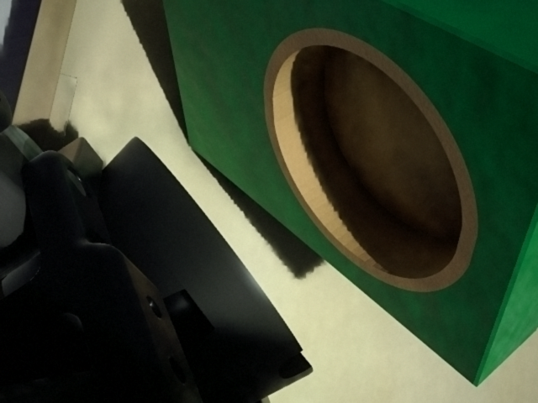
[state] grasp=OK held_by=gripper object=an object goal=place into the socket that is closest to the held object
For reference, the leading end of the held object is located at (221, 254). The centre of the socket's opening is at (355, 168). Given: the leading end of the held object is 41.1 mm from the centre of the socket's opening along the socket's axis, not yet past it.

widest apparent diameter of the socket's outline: 263 px
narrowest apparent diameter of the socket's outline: 145 px
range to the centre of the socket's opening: 15.7 cm
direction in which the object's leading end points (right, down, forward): [0.79, -0.59, 0.17]
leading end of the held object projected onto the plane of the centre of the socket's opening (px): (356, 167)
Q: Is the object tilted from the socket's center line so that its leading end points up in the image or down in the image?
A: up
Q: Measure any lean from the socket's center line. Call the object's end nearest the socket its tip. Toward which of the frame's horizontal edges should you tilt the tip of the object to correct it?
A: Toward the bottom edge
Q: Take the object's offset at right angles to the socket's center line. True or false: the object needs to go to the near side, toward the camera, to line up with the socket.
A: False
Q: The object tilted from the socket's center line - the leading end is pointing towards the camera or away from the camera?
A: towards
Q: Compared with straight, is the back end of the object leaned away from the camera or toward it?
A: Away from the camera
